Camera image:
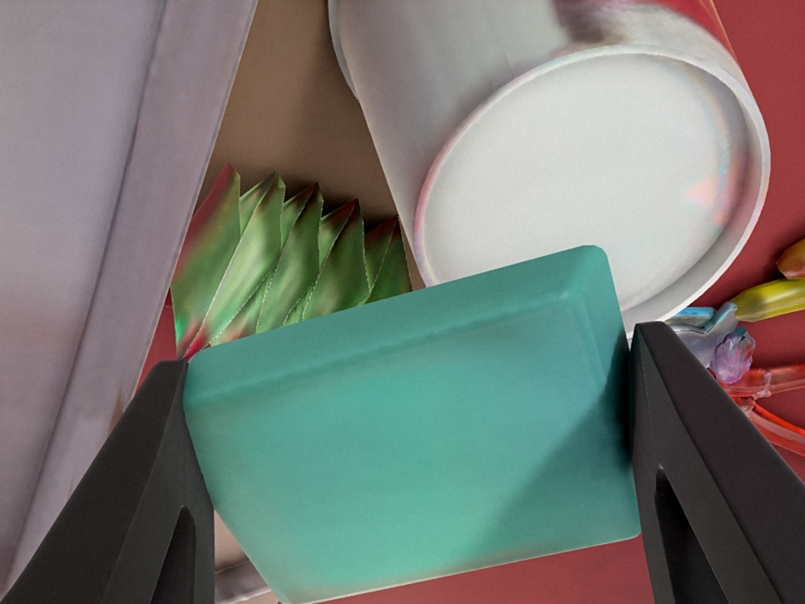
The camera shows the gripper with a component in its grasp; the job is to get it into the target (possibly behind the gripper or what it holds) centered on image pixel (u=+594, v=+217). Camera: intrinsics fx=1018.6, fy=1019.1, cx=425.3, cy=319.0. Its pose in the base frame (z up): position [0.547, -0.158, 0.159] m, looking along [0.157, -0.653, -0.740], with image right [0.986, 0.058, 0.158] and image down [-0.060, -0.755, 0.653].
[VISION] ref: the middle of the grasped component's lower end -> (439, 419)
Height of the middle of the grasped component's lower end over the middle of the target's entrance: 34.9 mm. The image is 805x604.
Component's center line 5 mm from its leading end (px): (442, 452)
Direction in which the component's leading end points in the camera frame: [-0.05, -0.66, 0.75]
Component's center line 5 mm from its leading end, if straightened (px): (446, 451)
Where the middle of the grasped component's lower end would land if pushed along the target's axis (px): (398, 241)
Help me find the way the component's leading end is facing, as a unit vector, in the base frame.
[0.11, 0.01, -0.99]
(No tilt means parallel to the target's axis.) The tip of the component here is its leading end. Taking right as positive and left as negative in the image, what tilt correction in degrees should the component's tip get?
-5.9°
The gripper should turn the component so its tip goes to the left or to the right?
So the tip goes to the left.
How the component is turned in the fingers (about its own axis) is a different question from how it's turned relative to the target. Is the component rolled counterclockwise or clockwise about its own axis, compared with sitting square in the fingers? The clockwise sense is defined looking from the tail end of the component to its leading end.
Counterclockwise
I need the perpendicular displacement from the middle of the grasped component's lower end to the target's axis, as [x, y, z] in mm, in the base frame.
[28.7, 2.7, 0.0]
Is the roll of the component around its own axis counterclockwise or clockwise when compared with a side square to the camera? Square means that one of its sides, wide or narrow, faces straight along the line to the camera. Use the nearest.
Counterclockwise
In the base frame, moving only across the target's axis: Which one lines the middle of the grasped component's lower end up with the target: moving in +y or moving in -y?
+y
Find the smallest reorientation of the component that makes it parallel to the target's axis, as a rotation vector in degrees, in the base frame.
[0, 6, 0]
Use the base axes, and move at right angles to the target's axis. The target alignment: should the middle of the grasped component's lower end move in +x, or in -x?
+x
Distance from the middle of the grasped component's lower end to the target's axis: 28.8 mm
